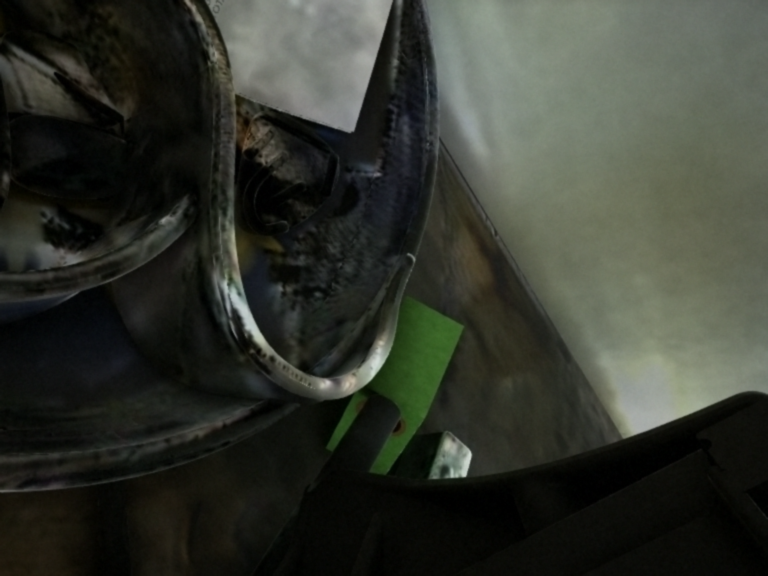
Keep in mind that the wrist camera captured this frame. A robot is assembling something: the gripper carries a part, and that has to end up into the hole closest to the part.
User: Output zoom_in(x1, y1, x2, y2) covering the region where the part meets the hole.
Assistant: zoom_in(330, 330, 510, 510)
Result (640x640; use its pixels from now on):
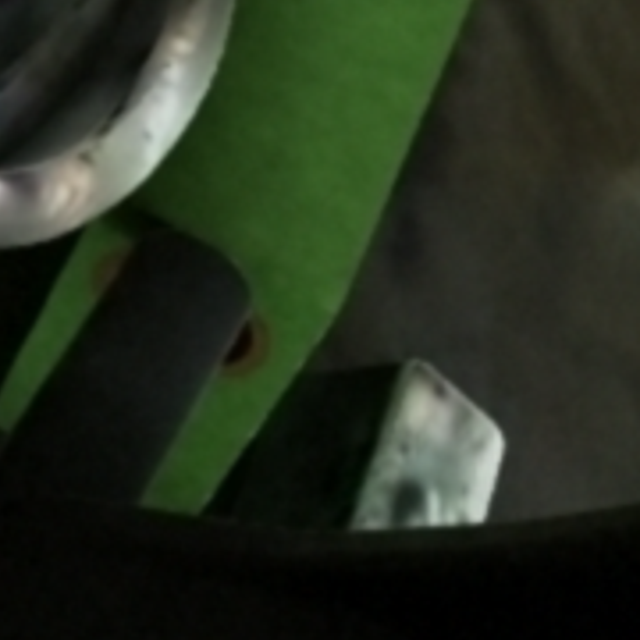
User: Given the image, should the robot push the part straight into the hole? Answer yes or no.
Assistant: No. Tilt the part's rear end 4 degrees right and 4 degrees closer to the camera, pivoting on its leading end. Shift the part 9.3 mm farther from the camera. Then push it straight in.
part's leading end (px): (201, 264)
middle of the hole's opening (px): (180, 313)
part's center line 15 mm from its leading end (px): (120, 397)
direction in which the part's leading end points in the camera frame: [0.45, -0.61, 0.66]
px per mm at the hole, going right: 11.3
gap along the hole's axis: 1.3 mm
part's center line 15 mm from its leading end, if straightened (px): (136, 397)
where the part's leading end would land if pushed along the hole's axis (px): (206, 253)
